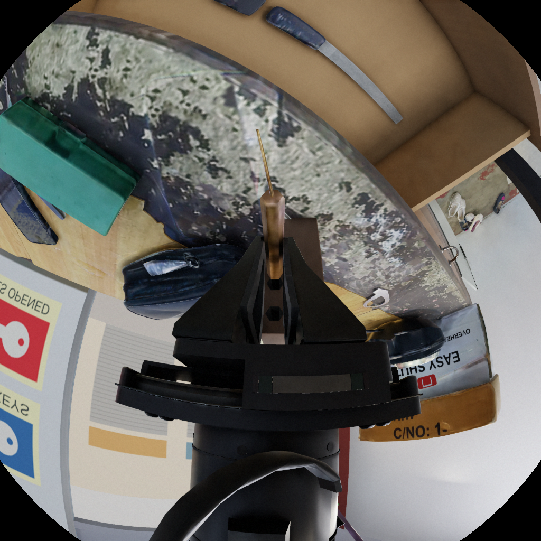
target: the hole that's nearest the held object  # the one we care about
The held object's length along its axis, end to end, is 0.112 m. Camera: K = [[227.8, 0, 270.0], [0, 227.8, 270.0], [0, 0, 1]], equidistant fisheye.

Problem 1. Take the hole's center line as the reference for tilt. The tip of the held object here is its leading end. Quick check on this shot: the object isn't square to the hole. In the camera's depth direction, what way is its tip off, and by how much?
Away from the camera, 5°
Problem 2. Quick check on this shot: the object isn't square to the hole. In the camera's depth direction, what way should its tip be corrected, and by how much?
Toward the camera, 5°
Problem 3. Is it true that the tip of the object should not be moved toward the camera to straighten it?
No
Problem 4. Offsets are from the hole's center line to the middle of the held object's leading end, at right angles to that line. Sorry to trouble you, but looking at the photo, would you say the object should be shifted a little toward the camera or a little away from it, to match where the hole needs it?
toward
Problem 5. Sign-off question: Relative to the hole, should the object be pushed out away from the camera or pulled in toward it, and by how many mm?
In toward the camera, 2.4 mm
